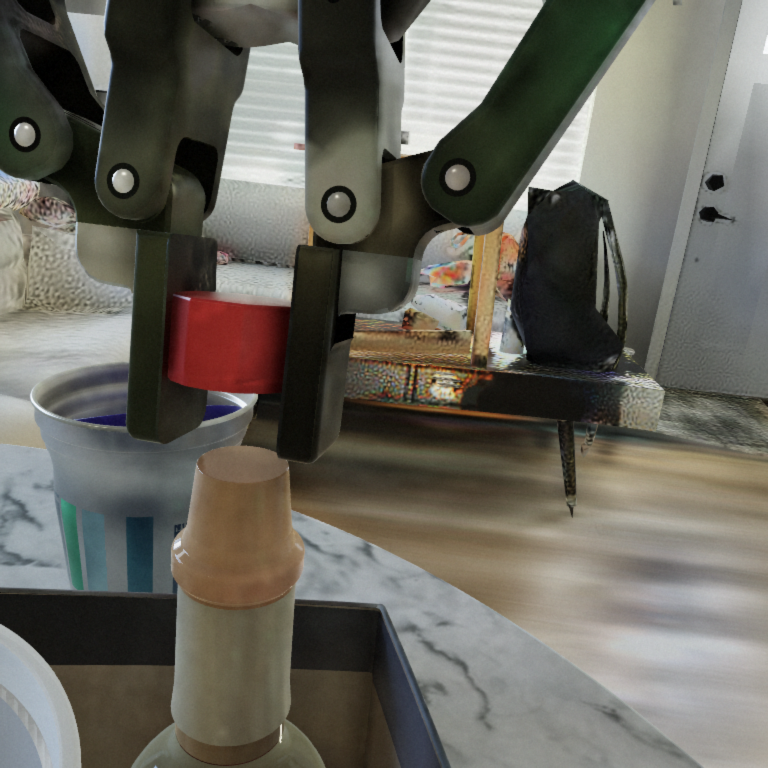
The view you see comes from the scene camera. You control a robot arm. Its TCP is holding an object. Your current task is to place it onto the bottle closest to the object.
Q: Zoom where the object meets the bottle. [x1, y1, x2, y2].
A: [0, 150, 350, 500]
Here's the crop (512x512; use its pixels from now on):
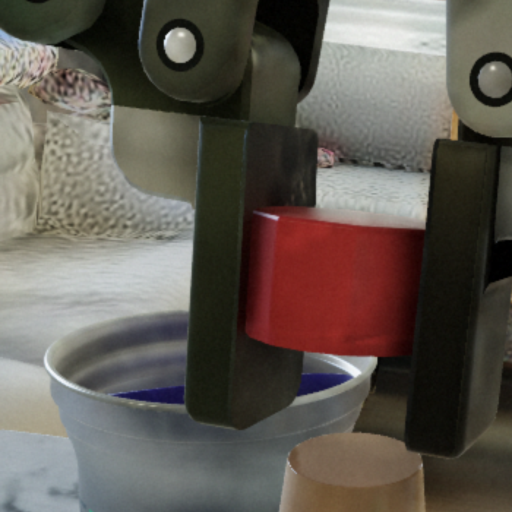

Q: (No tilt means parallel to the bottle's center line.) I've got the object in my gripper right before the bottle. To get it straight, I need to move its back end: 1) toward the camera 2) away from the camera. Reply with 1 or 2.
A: 1

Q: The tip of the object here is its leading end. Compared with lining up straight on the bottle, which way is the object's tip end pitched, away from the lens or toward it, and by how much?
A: Toward the lens, 8°

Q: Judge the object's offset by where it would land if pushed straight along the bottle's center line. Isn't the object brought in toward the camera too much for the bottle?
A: Yes

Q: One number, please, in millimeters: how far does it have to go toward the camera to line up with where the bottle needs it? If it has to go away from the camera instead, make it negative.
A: -2 mm
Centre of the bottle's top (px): x=355, y=458
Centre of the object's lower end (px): x=342, y=337
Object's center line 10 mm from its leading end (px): x=349, y=258
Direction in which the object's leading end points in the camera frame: [-0.12, 0.98, 0.17]
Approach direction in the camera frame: [-0.10, 0.95, 0.30]
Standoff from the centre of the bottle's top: 17 mm
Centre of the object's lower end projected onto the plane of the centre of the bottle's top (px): x=336, y=463
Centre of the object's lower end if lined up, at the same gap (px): x=362, y=333
